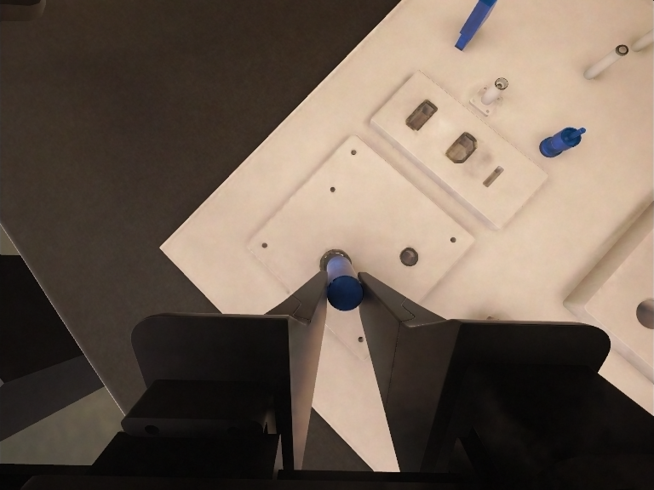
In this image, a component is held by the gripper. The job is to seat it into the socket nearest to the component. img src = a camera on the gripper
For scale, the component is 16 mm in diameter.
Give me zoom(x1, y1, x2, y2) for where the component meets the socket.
zoom(300, 220, 400, 320)
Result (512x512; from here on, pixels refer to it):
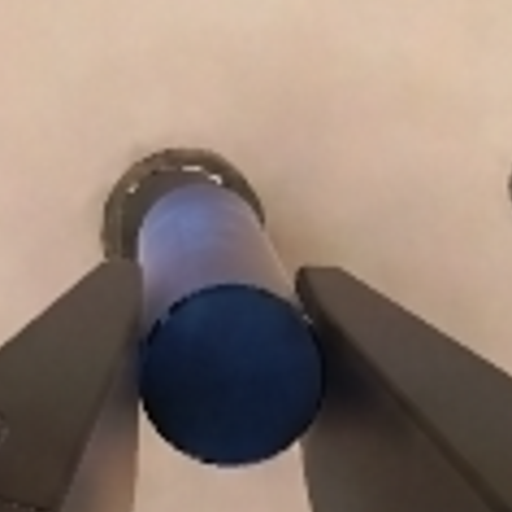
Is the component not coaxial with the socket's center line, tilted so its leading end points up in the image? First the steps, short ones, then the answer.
Leading end at (200, 245)
30 mm back along its center line: (217, 313)
If it were straight, that would be at (204, 251)
The difference has a component of 62.4 px down in the image
At about 10.11 px/mm, that's 62.4 / 10.11 = 6.2 mm
Its rear end leans asin(6.2 / 30) = 12° that way, so its leading end points up in the image
Final answer: Yes
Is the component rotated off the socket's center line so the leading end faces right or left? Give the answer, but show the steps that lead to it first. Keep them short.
Leading end at (200, 245)
30 mm back along its center line: (217, 313)
If it were straight, that would be at (204, 251)
The difference has a component of 12.9 px right
At about 9.96 px/mm, that's 12.9 / 9.96 = 1.3 mm
Its rear end leans asin(1.3 / 30) = 2° that way, so its leading end points left
Final answer: Left
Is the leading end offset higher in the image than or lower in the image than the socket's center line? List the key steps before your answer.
Leading end at (200, 245), socket at (180, 230)
Gap along the axis ≈ 5.9 mm
Pushed straight in, it lands at (200, 244)
Its miss has a component of 13.2 px down in the image
Scale that way ≈ 7.66 px/mm
Offset = 13.2 / 7.66 = 1.7 mm
Final answer: Lower
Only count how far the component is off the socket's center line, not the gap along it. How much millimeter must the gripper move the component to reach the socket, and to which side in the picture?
2.6 mm to the left
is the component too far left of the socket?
no
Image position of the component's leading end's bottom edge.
(200, 306)
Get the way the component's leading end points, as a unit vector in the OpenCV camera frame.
[0.00, -0.13, 0.99]
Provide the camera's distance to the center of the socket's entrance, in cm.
15.0 cm
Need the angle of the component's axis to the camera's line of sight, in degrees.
13°
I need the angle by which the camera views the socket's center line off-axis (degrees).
1°
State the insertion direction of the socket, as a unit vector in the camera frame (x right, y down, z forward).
[0.04, 0.08, 1.00]
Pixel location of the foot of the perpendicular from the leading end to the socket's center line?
(180, 231)
